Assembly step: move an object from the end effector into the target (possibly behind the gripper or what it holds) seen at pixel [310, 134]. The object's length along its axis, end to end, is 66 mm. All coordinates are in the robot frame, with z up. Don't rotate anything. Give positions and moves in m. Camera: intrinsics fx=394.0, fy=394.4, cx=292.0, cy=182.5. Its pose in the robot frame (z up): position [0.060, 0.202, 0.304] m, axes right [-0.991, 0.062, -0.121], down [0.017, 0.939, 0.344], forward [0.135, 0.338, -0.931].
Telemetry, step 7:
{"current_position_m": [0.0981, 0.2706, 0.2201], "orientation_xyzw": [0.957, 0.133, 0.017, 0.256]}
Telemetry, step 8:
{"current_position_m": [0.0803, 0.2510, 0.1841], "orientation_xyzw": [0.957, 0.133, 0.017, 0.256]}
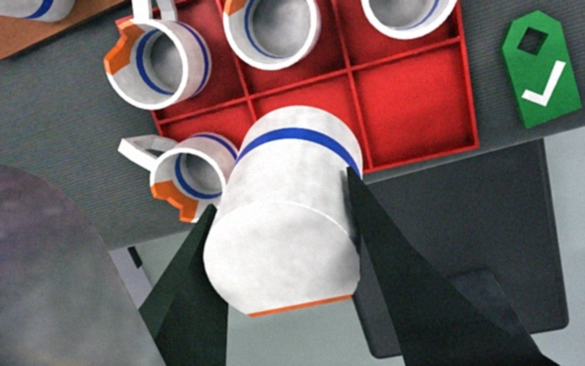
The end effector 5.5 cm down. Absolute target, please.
[0.0803, 0.2510, 0.1291]

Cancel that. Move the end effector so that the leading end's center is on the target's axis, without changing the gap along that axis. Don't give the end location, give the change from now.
[0.0073, 0.0187, 0.0000]
